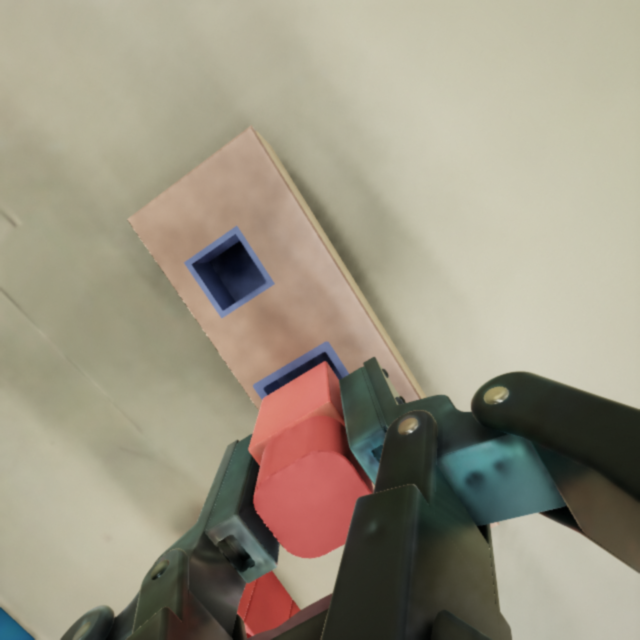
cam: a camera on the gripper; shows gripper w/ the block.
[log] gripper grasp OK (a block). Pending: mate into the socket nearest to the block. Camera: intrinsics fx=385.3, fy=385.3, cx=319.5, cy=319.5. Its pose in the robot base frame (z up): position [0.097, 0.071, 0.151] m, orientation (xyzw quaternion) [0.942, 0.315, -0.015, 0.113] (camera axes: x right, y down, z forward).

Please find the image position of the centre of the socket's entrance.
(314, 401)

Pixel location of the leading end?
(314, 409)

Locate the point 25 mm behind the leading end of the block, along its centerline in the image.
(314, 441)

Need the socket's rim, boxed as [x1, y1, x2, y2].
[262, 351, 366, 448]

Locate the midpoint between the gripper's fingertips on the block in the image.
(312, 421)

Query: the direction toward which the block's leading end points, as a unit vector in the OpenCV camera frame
[-0.02, -0.22, 0.98]

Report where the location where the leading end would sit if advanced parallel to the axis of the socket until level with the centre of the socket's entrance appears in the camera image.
(315, 404)

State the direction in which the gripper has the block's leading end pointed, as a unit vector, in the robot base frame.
[-0.11, -0.06, -0.99]

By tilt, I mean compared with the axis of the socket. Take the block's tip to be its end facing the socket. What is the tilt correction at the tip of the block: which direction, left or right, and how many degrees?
Right, 7°

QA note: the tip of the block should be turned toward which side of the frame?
Right

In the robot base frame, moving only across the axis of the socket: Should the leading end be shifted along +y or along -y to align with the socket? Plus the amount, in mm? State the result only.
0.9 mm +y

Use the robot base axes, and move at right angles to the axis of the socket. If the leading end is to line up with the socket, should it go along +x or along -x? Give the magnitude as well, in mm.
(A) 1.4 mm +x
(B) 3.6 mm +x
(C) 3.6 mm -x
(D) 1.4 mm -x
D

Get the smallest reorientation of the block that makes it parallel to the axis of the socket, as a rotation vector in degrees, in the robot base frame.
[4, -6, 0]

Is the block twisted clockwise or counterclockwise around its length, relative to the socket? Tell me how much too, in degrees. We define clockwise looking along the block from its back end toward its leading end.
1° clockwise

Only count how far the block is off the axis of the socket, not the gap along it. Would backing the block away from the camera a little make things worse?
Yes
